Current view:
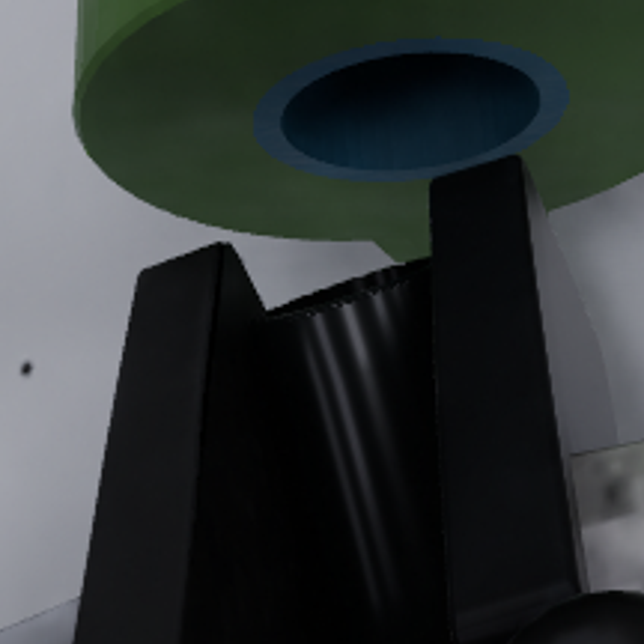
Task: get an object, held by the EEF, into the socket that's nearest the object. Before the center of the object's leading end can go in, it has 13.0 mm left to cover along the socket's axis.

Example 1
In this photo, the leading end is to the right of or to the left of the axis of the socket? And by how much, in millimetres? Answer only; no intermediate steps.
Left, 5.5 mm
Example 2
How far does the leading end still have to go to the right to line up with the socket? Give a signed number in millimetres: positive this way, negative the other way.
5.5
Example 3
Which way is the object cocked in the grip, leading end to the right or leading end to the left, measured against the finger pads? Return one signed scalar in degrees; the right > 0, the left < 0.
0
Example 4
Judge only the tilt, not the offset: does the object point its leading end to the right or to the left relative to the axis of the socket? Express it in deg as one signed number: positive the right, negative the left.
-12
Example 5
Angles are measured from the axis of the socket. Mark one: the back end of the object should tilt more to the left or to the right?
left
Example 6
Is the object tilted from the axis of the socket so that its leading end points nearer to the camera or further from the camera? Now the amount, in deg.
Nearer, 25°
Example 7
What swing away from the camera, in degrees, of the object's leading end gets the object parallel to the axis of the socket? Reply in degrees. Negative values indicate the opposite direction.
25
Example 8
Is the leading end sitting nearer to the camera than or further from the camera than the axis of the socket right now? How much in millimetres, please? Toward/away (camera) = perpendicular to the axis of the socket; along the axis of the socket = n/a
Nearer, 0.1 mm
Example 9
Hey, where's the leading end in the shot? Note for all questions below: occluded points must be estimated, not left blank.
[352, 286]
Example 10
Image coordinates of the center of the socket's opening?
[411, 115]
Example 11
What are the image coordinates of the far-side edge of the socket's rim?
[413, 169]
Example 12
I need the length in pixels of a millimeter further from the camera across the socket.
5.7
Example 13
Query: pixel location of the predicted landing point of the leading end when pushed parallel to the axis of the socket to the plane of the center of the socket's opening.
[340, 121]
